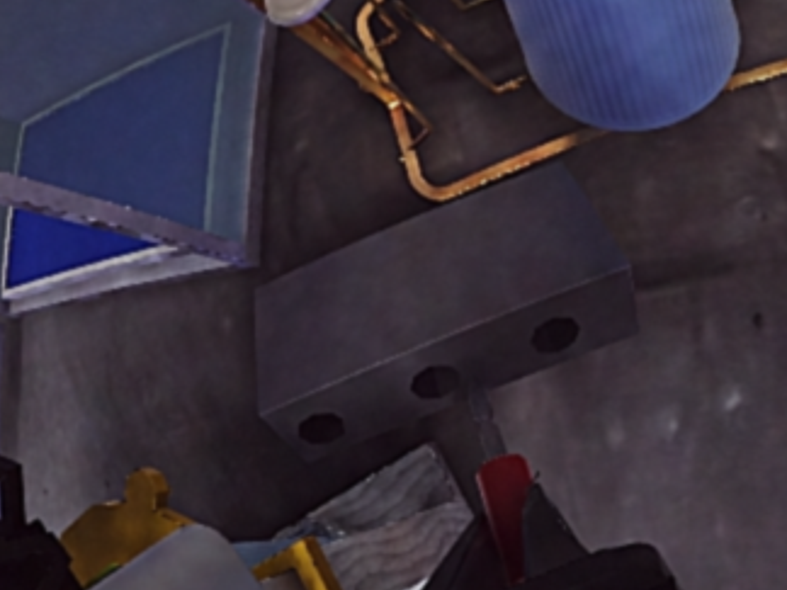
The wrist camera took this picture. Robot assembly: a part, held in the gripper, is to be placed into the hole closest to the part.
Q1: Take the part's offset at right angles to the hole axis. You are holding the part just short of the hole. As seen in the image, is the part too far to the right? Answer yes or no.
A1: Yes

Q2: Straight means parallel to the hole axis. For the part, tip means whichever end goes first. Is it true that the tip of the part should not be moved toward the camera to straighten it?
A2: Yes

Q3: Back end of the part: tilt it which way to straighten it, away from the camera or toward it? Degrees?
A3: Toward the camera, 6°

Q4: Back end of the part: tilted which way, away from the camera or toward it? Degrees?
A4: Away from the camera, 6°
